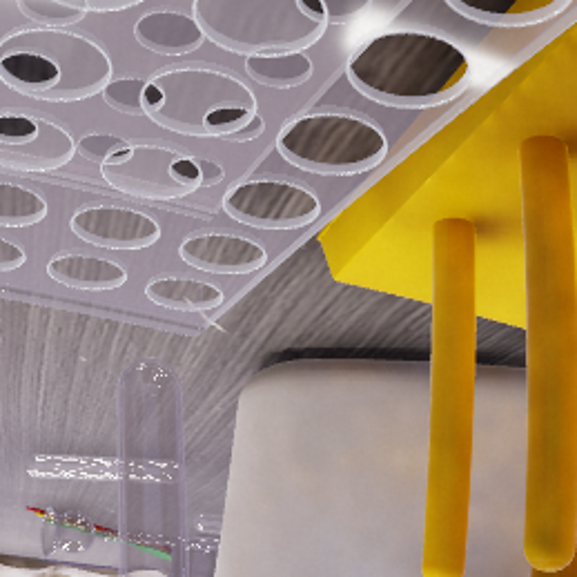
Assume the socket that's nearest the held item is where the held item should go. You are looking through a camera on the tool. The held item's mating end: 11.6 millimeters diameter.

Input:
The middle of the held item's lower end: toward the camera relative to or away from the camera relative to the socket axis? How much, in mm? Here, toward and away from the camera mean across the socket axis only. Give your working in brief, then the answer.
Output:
Leading end at x=148, y=360, socket at x=184, y=295
Gap along the axis ≈ 13.8 mm
Pushed straight in, it lands at x=156, y=291
Its miss has a component of 1.1 px toward the camera
Scale that way ≈ 2.2 px/mm
Offset = 1.1 / 2.2 = 0.5 mm
=> 0.5 mm toward

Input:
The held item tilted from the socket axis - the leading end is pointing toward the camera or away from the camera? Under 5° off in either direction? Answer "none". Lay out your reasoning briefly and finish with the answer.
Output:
If it were straight, the held item would be seen about 70° from end-on
It's seen about 67° from end-on
Its rear end leans 70 - 67 = 3° toward the camera, so its leading end points away from the camera
=> none

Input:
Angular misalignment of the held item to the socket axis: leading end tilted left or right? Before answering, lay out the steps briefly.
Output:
Leading end at x=148, y=360
30 mm back along its center line: x=152, y=523
If it were straight, that would be at x=131, y=524
The difference has a component of 21.6 px right
At about 5.83 px/mm, that's 21.6 / 5.83 = 3.7 mm
Its rear end leans asin(3.7 / 30) = 7° that way, so its leading end points left
=> left

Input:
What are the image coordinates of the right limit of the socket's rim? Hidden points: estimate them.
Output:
x=221, y=299

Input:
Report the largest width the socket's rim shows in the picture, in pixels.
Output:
74

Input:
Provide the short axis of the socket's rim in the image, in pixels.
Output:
30

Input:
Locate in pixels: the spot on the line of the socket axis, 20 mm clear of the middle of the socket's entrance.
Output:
x=174, y=396
